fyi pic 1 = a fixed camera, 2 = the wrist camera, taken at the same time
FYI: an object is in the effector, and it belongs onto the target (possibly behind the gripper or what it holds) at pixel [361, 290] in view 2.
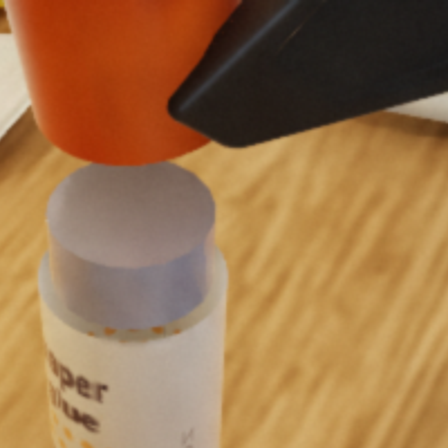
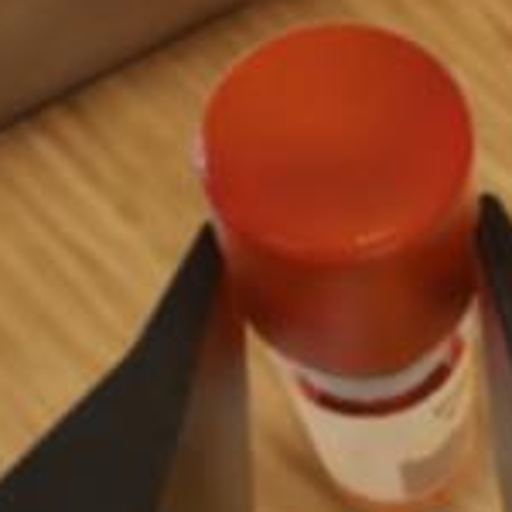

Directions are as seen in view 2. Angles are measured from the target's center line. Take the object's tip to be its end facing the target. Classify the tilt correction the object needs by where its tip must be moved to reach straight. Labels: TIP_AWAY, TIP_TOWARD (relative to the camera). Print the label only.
TIP_AWAY

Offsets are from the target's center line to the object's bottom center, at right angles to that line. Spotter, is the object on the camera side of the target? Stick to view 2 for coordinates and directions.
Yes

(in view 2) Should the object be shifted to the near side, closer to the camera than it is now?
No
